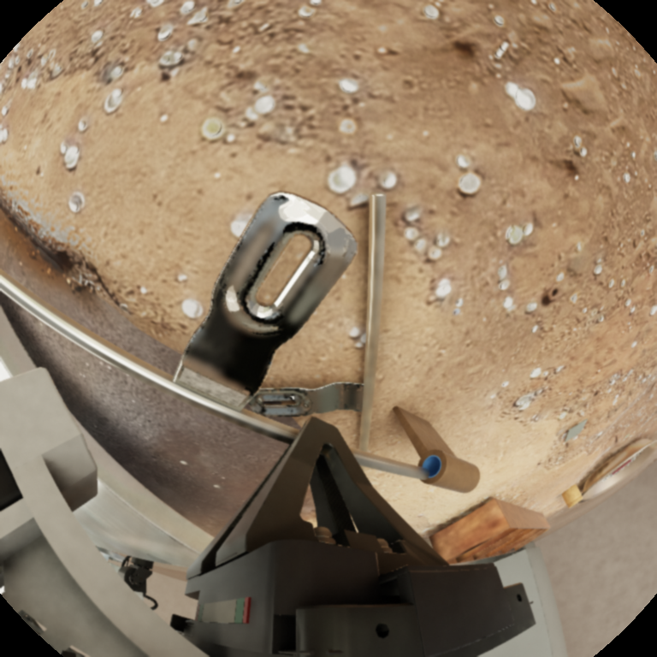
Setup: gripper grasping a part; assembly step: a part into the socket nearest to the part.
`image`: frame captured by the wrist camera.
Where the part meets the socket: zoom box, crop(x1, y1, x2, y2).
crop(370, 410, 470, 510)
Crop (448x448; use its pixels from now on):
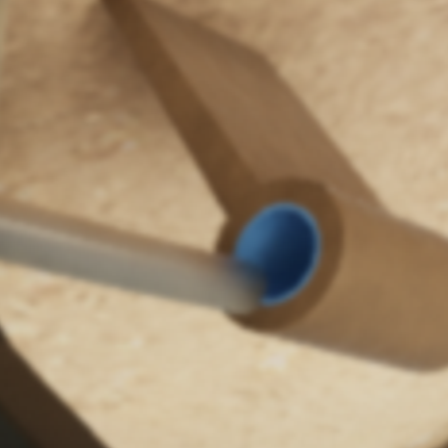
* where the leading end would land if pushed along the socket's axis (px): (252, 289)
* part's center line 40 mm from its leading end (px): (33, 236)
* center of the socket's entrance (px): (275, 253)
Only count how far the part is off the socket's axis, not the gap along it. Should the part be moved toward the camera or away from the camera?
toward the camera
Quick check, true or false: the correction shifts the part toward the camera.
True
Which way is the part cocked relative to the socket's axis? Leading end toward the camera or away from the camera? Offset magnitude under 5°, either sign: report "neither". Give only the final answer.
neither
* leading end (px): (249, 288)
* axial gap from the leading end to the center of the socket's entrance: 0.6 mm
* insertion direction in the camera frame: [0.78, 0.50, 0.37]
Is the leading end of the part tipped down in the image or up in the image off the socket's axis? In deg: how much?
up, 3°
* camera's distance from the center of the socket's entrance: 18.3 cm
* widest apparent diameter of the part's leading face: 54 px
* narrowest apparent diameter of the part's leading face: 42 px
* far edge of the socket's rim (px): (240, 242)
